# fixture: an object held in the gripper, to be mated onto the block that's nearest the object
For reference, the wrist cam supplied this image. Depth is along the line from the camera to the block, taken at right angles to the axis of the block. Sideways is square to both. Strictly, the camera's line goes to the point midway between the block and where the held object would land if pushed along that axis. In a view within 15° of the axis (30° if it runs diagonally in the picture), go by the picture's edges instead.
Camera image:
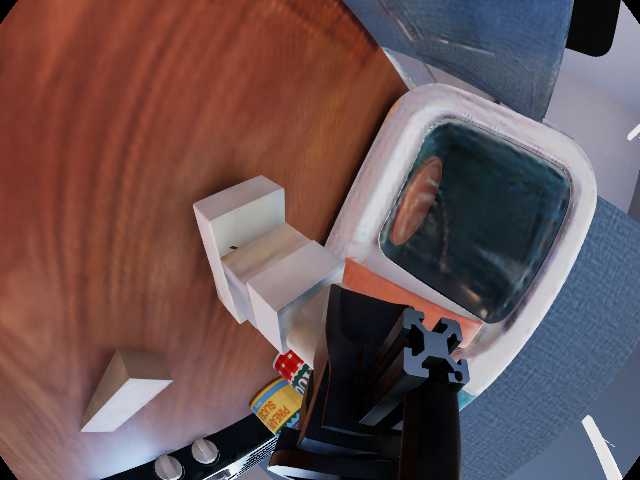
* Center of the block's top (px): (312, 312)
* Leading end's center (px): (317, 316)
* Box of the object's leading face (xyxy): [286, 282, 344, 347]
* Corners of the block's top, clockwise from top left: (276, 312), (346, 261), (336, 312), (282, 356)
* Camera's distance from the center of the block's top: 9.3 cm
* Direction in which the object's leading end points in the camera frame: [-0.72, -0.49, 0.49]
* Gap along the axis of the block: 1 mm
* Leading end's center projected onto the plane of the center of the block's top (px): (314, 314)
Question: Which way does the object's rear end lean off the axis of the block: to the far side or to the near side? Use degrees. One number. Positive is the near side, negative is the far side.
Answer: -1
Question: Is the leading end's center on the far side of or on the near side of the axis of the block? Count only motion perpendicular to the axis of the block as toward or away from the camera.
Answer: Far side
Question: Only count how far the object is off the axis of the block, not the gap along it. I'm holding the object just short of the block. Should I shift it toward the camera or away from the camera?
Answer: I should shift it toward the camera.
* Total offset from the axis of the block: 2 mm
